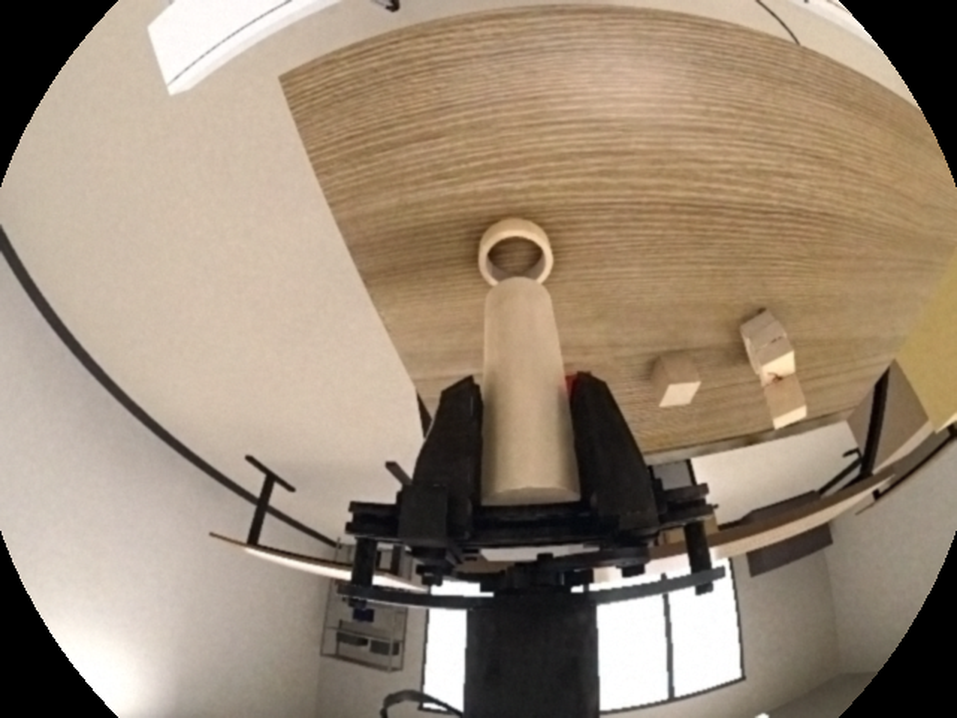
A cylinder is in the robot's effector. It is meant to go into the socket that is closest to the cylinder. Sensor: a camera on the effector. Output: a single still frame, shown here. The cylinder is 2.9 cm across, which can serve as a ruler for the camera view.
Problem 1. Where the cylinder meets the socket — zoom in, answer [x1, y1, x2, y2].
[310, 190, 700, 580]
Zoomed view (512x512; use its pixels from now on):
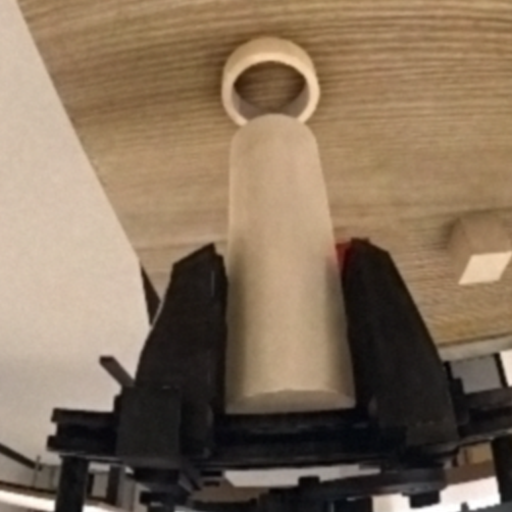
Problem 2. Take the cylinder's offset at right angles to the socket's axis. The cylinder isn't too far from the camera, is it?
No, it isn't.
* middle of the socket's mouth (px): (270,95)
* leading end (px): (273,149)
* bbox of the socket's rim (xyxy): [231, 61, 309, 126]
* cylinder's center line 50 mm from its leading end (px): (282,267)
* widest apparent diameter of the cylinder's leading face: 85 px
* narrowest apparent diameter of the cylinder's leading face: 67 px
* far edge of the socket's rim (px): (273,127)
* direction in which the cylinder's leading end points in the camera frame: [0.03, -0.73, 0.68]
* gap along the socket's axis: 42.7 mm
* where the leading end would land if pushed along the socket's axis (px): (268,84)
